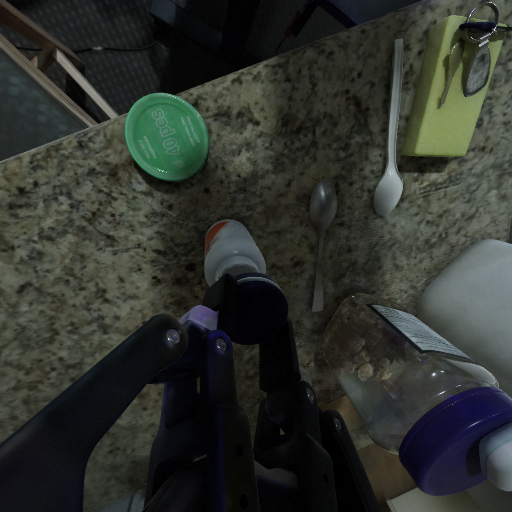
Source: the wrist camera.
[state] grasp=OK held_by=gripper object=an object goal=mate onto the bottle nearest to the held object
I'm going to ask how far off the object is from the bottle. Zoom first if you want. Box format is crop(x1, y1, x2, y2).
crop(150, 210, 310, 370)
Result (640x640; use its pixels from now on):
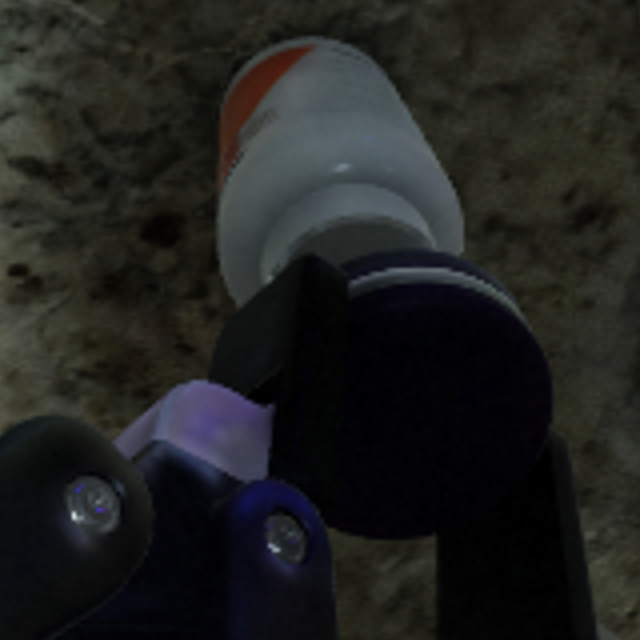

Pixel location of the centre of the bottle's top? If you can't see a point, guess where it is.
[358, 298]

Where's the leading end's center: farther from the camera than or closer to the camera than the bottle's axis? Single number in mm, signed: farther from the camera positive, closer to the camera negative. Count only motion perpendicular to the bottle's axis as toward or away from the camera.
-6.6

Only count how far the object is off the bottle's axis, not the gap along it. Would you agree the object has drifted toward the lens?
Yes

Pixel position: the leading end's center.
[397, 369]

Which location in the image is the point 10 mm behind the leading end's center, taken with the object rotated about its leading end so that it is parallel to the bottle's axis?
[409, 409]

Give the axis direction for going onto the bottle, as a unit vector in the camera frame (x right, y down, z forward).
[-0.20, -0.37, 0.91]

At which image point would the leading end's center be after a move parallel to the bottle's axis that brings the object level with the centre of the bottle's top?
[364, 263]

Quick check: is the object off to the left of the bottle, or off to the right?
It's off to the right.

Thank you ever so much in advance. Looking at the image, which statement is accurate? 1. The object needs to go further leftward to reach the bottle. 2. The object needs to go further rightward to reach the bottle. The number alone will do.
1

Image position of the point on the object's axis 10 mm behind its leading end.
[409, 409]

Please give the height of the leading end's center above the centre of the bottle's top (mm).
34.4 mm

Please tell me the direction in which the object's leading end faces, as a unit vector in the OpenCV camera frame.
[-0.20, -0.38, 0.91]

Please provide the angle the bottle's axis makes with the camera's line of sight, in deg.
30°
